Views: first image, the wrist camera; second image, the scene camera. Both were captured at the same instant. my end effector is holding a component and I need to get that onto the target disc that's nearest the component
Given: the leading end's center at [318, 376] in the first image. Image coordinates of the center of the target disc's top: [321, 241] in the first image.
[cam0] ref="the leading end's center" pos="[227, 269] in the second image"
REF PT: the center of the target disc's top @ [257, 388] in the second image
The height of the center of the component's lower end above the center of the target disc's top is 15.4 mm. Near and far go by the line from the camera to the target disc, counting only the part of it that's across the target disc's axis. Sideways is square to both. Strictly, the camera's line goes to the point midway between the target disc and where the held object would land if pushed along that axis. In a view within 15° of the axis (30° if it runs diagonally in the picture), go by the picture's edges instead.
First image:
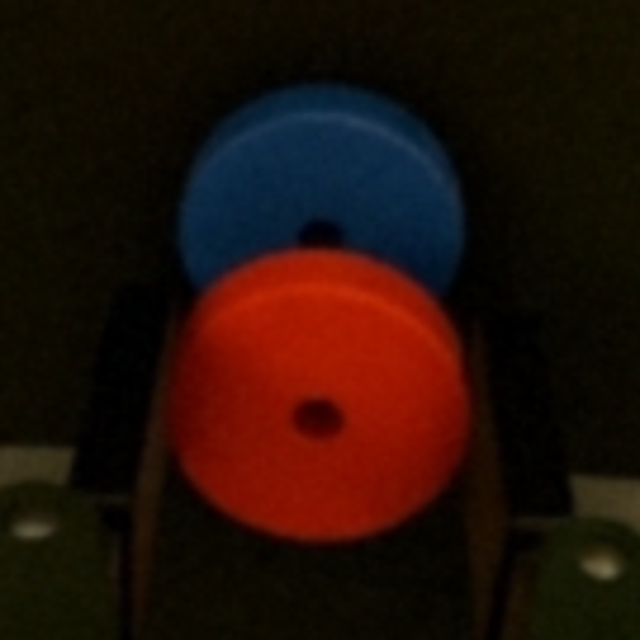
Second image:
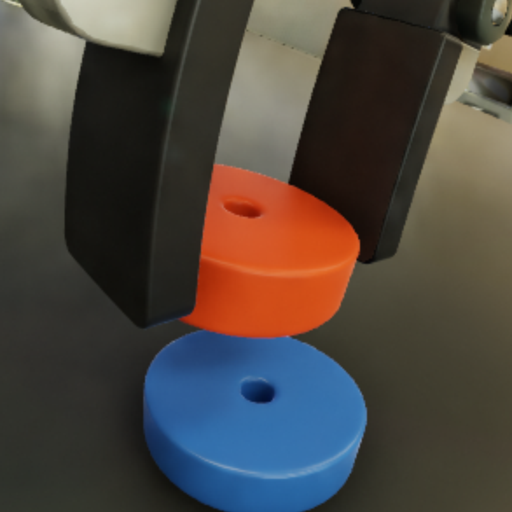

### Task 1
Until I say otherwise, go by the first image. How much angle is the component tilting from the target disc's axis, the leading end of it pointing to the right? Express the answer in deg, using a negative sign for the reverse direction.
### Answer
0
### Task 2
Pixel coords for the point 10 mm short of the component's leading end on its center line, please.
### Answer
[318, 423]
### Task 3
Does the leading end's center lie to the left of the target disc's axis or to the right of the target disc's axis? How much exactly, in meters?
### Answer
0.0000 m
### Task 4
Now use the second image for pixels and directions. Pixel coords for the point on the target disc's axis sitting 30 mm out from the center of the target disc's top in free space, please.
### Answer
[297, 203]
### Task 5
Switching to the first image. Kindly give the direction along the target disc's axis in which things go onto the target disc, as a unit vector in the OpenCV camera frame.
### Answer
[0.03, -0.47, 0.88]
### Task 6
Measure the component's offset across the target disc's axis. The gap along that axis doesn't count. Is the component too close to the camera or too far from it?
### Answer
Too far
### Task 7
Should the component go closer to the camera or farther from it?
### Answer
Closer
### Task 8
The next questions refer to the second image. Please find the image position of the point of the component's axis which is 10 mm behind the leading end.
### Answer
[241, 206]
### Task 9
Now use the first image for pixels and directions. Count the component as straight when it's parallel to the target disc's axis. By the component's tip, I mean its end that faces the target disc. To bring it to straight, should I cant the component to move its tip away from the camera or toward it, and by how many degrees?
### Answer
Tip toward the camera, 2°
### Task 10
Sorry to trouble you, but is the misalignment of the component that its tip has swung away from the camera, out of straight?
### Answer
Yes
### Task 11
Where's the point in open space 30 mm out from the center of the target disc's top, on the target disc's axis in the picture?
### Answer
[318, 375]
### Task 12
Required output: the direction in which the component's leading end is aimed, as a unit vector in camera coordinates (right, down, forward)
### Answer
[0.03, -0.44, 0.90]
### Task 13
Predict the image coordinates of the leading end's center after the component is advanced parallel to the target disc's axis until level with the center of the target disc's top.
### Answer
[320, 308]
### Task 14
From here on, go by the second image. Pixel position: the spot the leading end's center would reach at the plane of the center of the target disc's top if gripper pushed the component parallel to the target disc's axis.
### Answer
[214, 354]
